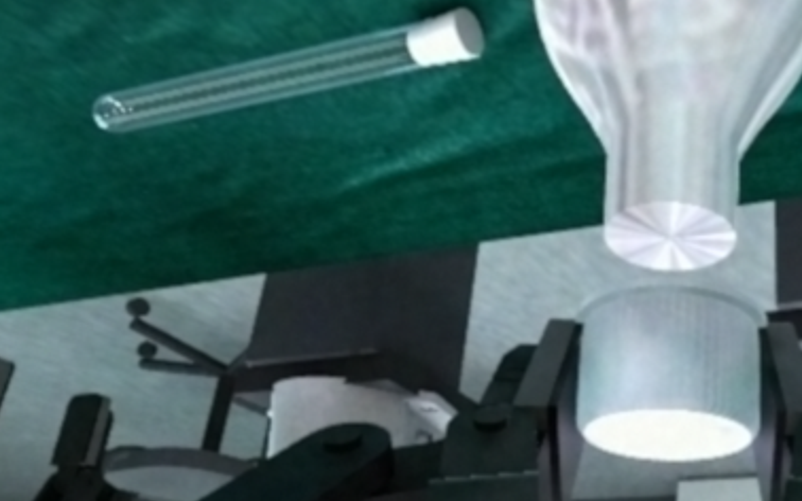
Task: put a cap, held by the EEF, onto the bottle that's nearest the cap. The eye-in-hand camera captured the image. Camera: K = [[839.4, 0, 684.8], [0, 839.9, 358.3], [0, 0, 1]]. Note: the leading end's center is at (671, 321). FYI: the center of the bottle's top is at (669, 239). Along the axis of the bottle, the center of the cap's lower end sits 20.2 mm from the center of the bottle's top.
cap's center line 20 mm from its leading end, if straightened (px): (667, 426)
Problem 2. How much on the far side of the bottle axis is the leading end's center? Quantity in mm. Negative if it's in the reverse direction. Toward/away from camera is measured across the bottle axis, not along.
-5.4
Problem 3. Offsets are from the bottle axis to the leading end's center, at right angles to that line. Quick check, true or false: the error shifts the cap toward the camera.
True
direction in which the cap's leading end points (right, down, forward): [0.02, -0.92, 0.38]
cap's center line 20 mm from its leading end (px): (668, 425)
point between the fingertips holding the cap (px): (669, 382)
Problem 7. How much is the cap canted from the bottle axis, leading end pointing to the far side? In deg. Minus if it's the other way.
0.6
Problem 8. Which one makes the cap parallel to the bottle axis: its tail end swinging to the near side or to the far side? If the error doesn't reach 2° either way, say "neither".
neither
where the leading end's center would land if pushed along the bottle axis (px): (675, 225)
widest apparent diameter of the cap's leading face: 190 px
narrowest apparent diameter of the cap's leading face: 81 px
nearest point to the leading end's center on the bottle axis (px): (666, 333)
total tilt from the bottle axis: 0.7°
